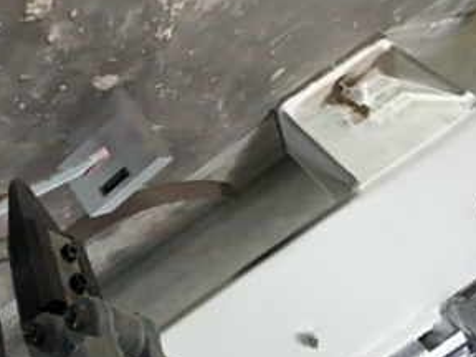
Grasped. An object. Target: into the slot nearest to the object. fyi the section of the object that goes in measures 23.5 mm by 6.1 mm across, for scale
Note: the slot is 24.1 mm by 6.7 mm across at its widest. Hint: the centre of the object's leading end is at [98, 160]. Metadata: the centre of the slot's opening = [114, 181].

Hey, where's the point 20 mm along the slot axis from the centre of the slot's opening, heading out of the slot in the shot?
[103, 183]
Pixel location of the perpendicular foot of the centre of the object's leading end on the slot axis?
[93, 184]
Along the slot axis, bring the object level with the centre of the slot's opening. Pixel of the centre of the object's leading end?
[118, 160]
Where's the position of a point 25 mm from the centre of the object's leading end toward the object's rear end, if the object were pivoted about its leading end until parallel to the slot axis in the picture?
[81, 160]
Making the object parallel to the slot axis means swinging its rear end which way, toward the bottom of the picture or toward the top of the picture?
Up
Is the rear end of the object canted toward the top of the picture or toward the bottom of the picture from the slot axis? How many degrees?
Down, 8°
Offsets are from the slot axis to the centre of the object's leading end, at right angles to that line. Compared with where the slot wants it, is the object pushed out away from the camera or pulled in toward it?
Pulled in
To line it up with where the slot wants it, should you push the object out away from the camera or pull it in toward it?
Push out
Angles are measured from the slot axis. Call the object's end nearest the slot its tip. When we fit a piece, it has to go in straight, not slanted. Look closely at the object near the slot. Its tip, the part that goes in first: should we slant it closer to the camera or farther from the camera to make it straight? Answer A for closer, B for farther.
A
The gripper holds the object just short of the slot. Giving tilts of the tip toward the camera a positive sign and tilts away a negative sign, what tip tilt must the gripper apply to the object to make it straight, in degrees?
+7°
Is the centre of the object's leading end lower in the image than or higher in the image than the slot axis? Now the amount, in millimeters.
Higher, 15.5 mm
